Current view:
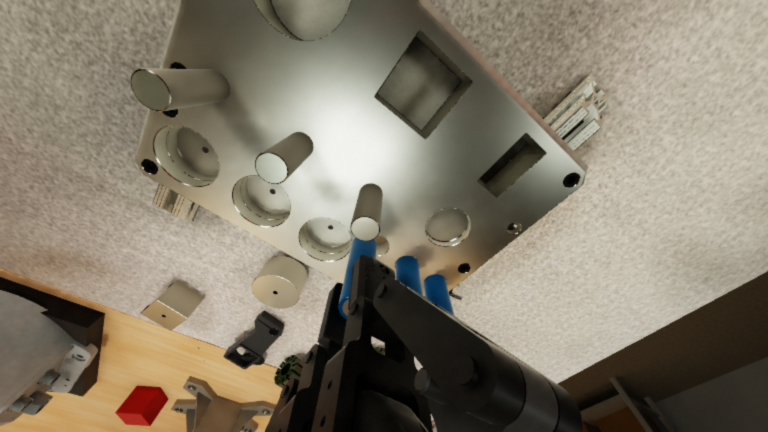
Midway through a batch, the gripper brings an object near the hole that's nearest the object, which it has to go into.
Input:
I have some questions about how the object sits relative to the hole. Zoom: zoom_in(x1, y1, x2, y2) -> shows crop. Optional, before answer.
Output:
zoom_in(320, 190, 420, 290)
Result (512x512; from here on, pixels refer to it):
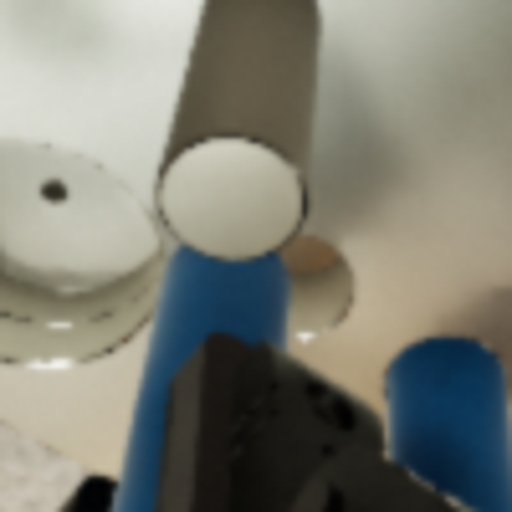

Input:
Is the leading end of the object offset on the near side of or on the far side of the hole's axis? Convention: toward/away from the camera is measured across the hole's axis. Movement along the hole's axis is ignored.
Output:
near side

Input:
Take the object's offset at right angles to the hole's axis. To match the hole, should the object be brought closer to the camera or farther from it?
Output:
Farther

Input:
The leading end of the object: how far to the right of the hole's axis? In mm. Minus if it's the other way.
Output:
-9

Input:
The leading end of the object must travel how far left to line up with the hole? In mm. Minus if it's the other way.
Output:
-9
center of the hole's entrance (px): [289, 287]
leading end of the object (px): [226, 282]
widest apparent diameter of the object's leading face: 127 px
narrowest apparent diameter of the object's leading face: 110 px
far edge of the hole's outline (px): [282, 337]
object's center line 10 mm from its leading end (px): [222, 319]
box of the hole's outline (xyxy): [226, 234, 352, 337]
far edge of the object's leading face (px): [221, 336]
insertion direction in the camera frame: [0.03, -0.49, 0.87]
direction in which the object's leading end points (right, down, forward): [0.00, -0.40, 0.92]
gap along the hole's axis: 3 mm
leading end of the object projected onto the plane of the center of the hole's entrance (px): [228, 269]
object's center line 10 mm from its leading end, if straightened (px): [220, 325]
